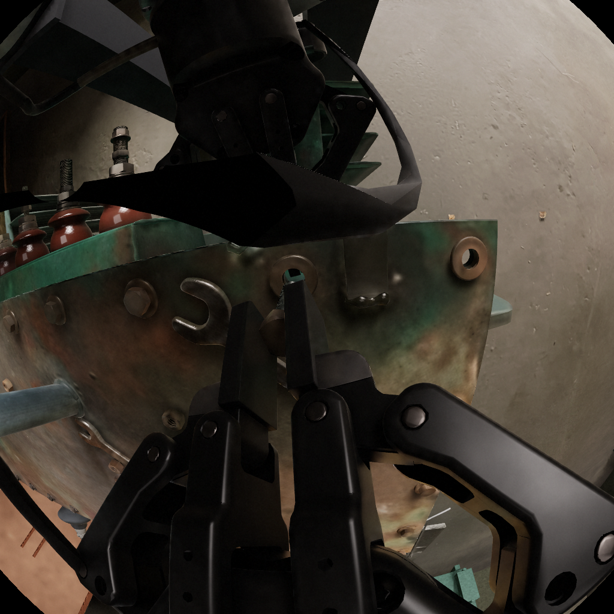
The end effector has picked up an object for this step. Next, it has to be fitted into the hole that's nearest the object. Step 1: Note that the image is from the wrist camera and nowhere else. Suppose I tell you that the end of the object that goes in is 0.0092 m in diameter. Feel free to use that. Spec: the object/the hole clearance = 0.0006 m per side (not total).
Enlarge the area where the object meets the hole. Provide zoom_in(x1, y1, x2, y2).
zoom_in(230, 230, 330, 330)
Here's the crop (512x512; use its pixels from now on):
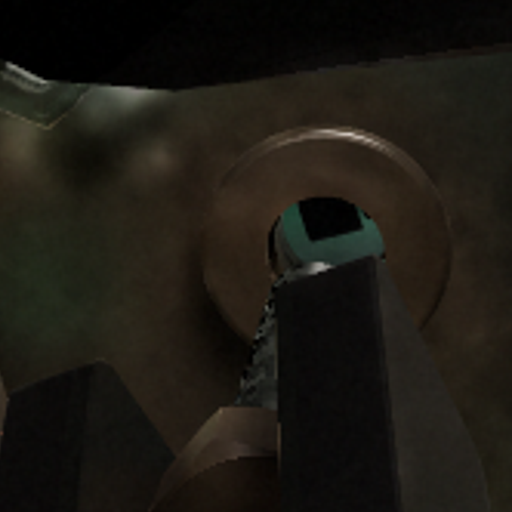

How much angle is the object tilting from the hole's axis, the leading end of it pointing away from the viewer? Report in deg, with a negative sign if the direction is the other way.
-1.6

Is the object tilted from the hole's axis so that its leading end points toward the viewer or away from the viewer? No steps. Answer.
Toward
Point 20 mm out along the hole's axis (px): (307, 321)
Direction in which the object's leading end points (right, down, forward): [0.02, -0.39, 0.92]
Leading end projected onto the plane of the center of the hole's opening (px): (318, 295)
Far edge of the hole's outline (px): (310, 309)
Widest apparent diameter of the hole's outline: 120 px
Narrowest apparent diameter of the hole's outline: 113 px
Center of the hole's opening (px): (324, 254)
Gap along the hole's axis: 3.4 mm

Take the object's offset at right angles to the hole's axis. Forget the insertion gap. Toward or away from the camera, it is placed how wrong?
Too far away from the camera

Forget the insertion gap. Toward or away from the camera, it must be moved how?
Toward the camera
